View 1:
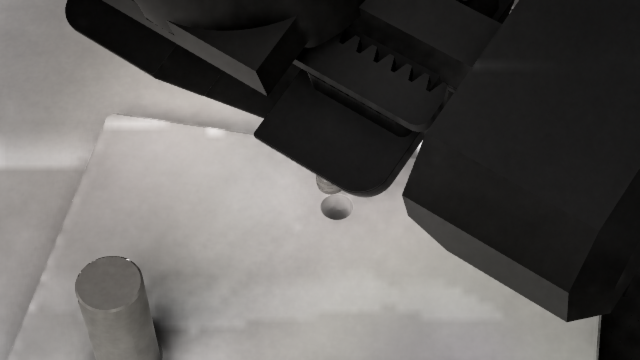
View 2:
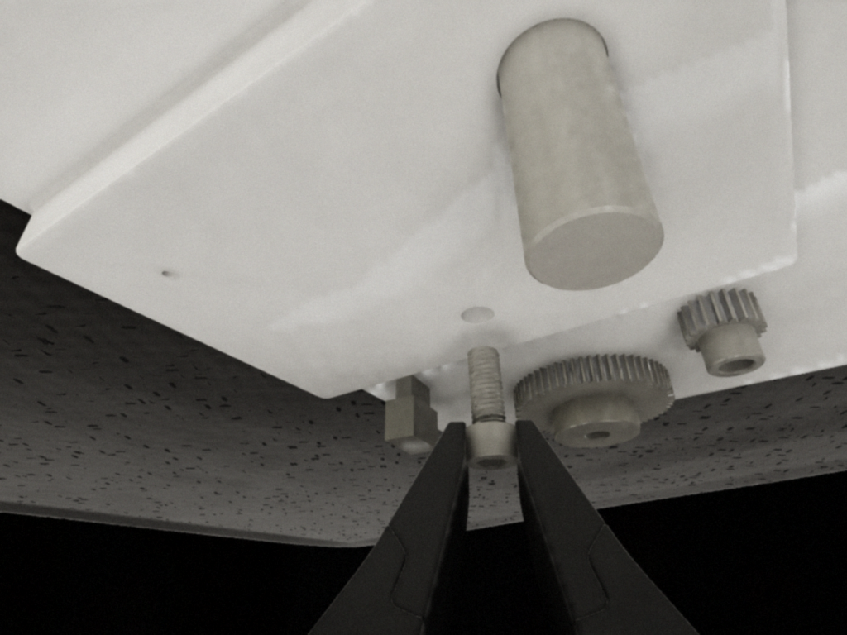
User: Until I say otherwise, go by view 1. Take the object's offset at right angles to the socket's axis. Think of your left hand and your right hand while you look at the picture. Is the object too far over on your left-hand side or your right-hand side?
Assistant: It's too far over on the left-hand side.
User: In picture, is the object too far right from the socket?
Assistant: No
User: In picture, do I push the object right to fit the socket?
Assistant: Yes
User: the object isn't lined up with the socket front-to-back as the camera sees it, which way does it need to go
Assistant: back, away from the camera
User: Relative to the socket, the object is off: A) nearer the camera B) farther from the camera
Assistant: A
